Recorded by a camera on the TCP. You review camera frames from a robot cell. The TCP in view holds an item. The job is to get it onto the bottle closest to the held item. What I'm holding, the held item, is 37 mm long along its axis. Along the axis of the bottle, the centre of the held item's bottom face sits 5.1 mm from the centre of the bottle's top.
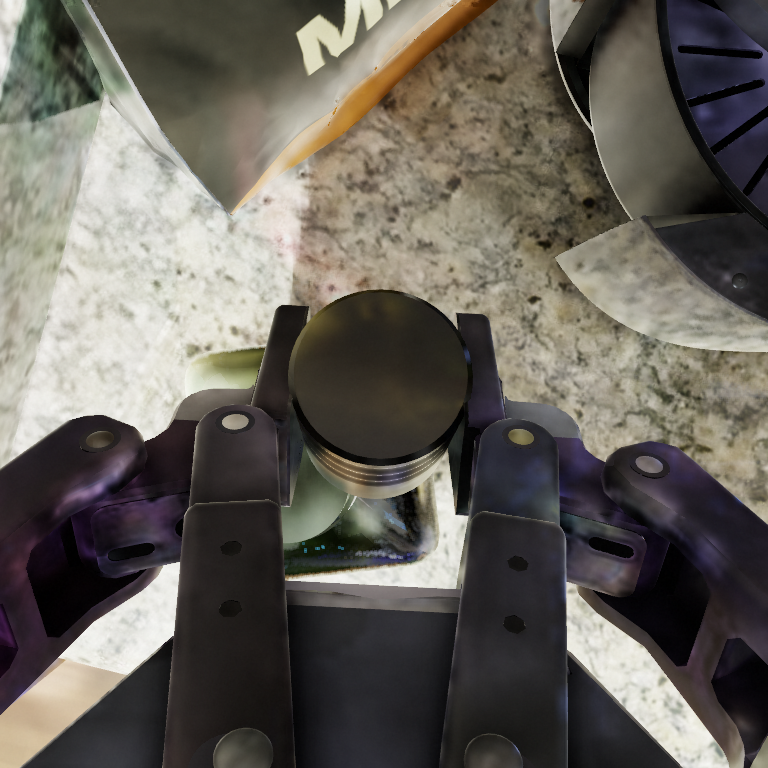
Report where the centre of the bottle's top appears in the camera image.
(286, 479)
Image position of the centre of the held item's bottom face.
(376, 425)
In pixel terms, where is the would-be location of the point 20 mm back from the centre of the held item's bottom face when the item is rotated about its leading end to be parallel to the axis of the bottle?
(375, 429)
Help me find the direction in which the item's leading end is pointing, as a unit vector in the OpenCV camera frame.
[-0.03, 0.29, 0.96]
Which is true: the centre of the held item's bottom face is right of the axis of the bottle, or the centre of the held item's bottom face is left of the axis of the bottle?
Right
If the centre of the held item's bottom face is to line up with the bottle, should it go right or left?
Left
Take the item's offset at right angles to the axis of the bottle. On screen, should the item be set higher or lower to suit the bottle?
lower
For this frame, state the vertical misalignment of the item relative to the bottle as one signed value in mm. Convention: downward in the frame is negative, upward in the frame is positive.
+12 mm
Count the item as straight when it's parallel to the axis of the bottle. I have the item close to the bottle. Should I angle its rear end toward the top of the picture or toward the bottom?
Bottom
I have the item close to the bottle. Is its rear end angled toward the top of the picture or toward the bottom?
Top
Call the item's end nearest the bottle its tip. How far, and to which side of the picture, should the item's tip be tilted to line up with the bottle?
1.5° to the right
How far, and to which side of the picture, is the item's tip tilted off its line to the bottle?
1.5° to the left
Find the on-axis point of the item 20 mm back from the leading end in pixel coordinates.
(378, 400)
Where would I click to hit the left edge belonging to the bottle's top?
(222, 479)
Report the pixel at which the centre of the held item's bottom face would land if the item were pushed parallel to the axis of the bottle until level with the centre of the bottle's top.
(376, 425)
